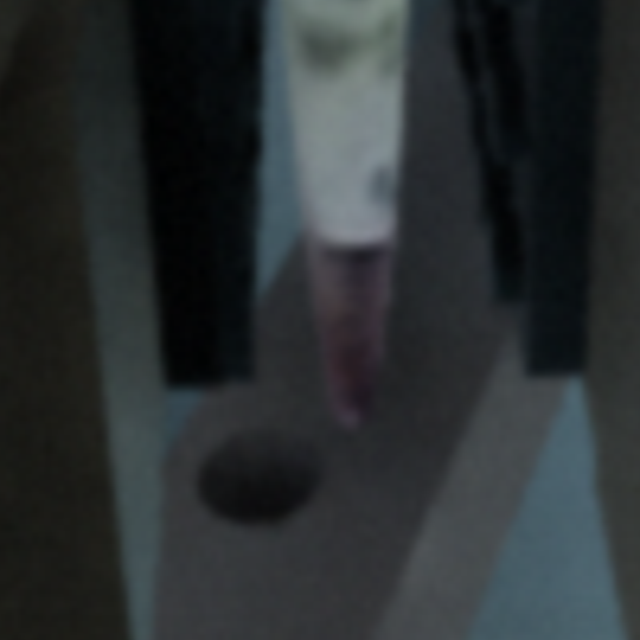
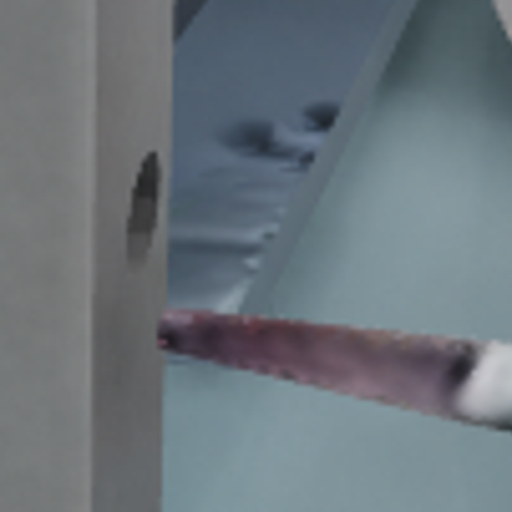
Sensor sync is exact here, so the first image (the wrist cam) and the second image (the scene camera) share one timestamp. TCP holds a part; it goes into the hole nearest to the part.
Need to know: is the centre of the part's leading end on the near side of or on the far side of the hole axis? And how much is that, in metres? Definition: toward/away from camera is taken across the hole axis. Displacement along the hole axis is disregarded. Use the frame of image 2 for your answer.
near side, 0.0025 m

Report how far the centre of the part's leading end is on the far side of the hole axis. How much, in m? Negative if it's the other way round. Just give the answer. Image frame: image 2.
-0.0025

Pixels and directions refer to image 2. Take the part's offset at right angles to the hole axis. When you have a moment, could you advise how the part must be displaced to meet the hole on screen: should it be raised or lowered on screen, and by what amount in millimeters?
Raised, 8.9 mm

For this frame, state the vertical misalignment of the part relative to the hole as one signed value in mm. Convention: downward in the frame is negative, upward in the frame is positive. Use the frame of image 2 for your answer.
-8.9 mm

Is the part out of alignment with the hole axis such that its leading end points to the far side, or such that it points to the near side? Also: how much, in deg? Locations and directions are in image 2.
far side, 9.7°

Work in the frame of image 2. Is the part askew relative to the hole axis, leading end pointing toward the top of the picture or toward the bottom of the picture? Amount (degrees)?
up, 1.2°
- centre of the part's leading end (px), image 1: x=352, y=409
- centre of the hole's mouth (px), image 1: x=260, y=474
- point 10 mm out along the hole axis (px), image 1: x=241, y=397
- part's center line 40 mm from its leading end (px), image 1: x=346, y=94
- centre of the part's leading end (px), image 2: x=166, y=328
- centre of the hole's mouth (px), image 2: x=143, y=215
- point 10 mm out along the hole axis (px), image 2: x=266, y=234
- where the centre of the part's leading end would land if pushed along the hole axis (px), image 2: x=121, y=321
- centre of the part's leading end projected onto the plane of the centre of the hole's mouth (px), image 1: x=357, y=436

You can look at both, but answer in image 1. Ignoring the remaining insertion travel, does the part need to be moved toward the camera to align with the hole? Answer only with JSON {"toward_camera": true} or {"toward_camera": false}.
{"toward_camera": true}

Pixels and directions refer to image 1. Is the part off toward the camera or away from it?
away
